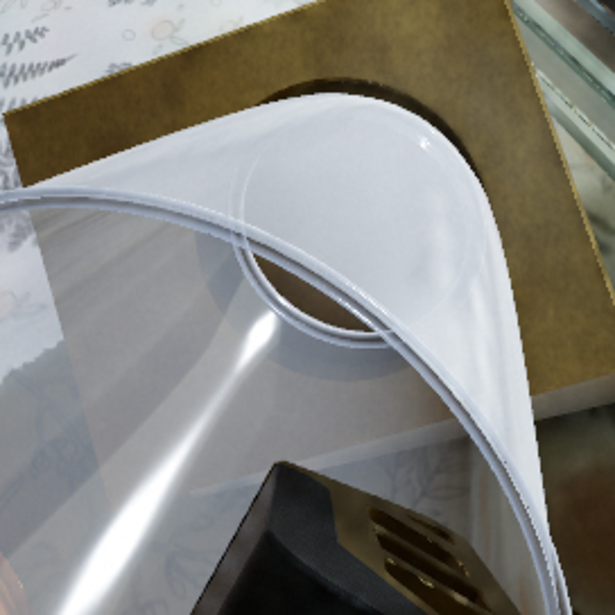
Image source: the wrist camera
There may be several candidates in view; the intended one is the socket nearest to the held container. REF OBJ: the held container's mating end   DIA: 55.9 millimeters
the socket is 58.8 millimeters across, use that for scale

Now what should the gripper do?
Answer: Tilt the held container's rear end 5 degrees right and 16 degrees toward the top of the picture, pivoting on its leading end. Move the held container 4.5 mm left and 1.9 mm toward the bottom of the picture. Then push it straight in.
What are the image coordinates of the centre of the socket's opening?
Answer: [338, 227]
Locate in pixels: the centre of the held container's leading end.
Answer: [354, 222]
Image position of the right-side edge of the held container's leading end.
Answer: [488, 229]
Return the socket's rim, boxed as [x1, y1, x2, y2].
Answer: [194, 77, 490, 381]
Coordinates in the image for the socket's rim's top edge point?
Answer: [338, 77]
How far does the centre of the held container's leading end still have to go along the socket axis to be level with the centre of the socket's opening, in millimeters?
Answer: Can't tell exactly from nearly end-on: roughly 1 to 21 mm. A side view would help.
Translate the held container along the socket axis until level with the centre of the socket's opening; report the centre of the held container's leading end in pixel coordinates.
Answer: [360, 218]
